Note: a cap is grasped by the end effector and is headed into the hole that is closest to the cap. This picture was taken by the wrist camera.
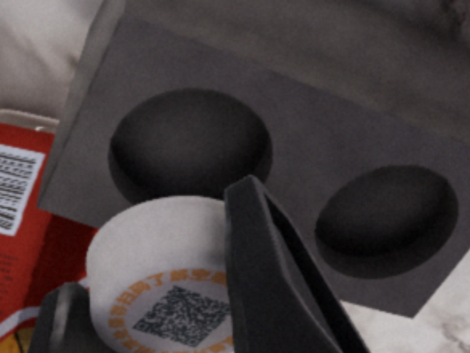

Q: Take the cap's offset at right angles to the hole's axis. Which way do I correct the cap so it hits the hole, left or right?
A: right
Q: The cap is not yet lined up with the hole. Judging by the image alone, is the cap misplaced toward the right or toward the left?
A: Toward the left
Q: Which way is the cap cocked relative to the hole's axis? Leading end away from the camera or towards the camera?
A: Towards
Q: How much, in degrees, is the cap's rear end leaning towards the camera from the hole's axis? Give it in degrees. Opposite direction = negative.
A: -6
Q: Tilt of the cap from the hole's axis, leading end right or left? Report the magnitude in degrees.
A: Left, 4°
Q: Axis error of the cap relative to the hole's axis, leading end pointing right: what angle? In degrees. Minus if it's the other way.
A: -4
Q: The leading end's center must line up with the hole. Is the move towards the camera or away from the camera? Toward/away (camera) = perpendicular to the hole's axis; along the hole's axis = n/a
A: Towards
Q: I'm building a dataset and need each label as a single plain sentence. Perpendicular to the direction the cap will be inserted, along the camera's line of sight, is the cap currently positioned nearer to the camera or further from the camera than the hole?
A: It is positioned further from the camera.
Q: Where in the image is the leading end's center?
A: (177, 259)
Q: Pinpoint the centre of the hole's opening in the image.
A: (190, 160)
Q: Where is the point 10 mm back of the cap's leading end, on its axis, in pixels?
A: (183, 305)
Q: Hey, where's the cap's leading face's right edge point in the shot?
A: (267, 250)
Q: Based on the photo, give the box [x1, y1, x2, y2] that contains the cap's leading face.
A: [86, 194, 266, 315]
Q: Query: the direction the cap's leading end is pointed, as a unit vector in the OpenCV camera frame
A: [-0.10, -0.51, 0.85]
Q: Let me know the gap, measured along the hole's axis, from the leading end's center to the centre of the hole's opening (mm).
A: 23 mm
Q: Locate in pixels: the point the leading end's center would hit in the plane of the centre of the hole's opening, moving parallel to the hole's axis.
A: (174, 179)
